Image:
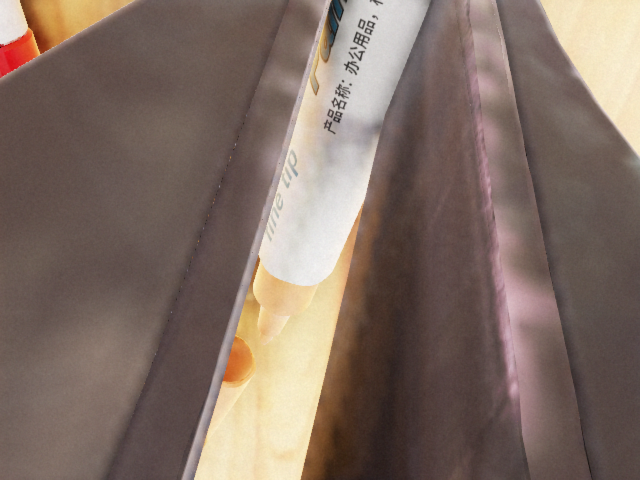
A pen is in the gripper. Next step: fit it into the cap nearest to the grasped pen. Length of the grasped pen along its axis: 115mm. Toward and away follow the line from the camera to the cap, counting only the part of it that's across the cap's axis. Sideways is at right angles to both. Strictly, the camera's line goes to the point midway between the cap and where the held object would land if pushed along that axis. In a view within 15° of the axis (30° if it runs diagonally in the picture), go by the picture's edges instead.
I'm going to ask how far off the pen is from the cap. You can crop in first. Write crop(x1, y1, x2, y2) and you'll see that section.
crop(120, 190, 380, 450)
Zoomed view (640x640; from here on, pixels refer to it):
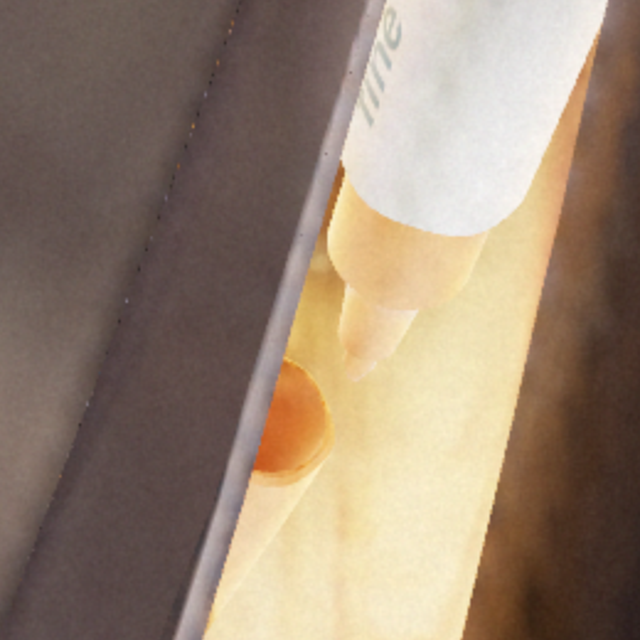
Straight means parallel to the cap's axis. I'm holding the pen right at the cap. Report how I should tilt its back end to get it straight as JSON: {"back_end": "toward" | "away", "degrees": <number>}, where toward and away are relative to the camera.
{"back_end": "away", "degrees": 6}
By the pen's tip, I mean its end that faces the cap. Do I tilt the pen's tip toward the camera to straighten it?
Yes.
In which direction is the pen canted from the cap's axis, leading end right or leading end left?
Right
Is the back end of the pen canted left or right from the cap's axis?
Left
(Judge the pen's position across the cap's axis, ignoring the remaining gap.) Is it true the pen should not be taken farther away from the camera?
Yes
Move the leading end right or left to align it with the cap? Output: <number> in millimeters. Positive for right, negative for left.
-4.7
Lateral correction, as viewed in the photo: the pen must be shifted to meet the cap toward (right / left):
Left
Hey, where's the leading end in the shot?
[353, 375]
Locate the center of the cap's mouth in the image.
[257, 409]
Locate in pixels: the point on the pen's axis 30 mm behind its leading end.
[456, 99]
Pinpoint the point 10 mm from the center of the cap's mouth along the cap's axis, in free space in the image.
[305, 329]
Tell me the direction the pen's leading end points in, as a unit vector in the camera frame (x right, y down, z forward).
[-0.27, 0.68, 0.69]
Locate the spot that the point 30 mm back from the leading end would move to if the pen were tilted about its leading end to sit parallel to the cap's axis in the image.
[530, 102]
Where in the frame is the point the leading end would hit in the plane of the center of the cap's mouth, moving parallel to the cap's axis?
[330, 411]
